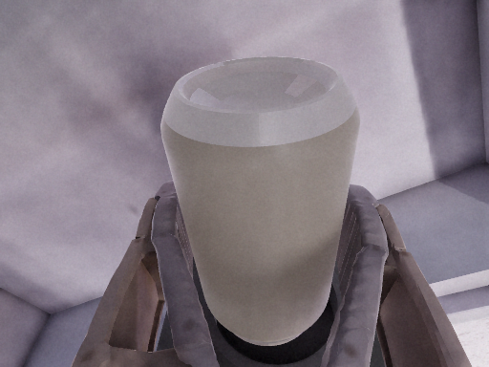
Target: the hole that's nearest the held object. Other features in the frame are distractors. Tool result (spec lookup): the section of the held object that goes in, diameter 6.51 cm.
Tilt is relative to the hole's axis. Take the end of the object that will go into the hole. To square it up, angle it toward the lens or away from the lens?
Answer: Away from the lens
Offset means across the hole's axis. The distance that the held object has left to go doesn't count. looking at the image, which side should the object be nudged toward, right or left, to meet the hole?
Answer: right
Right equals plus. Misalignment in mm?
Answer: -4 mm
